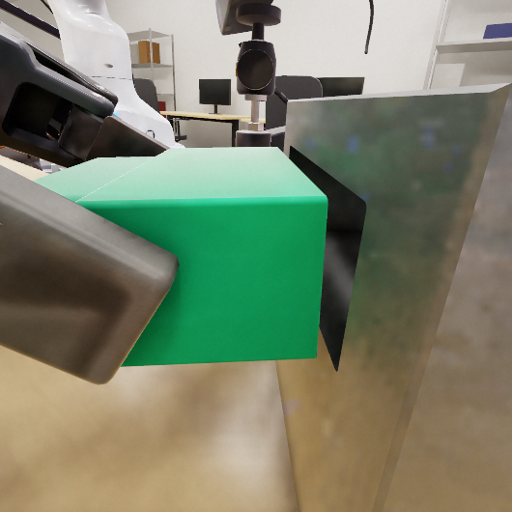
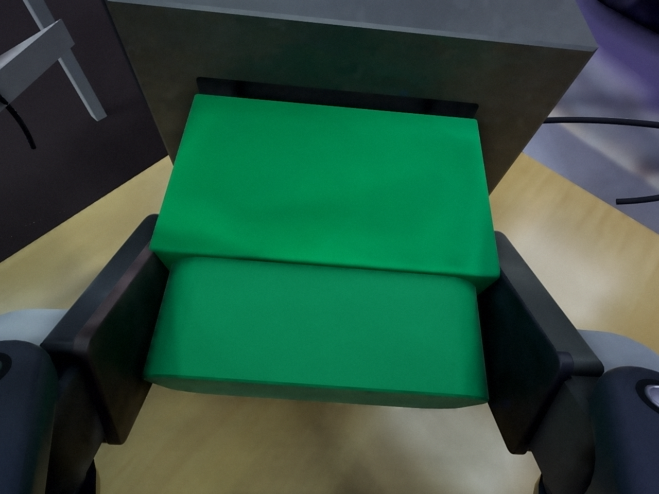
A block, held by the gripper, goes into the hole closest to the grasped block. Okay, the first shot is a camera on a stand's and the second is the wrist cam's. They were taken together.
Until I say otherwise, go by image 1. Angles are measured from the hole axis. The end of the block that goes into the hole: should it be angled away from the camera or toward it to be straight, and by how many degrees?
Away from the camera, 2°

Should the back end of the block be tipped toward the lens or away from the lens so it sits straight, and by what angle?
Toward the lens, 2°

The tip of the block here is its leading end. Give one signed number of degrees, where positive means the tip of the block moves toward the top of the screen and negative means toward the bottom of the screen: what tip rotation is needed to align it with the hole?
-3

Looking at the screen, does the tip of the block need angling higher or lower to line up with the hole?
Lower

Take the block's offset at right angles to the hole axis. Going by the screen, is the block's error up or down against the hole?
The error is up on the screen.
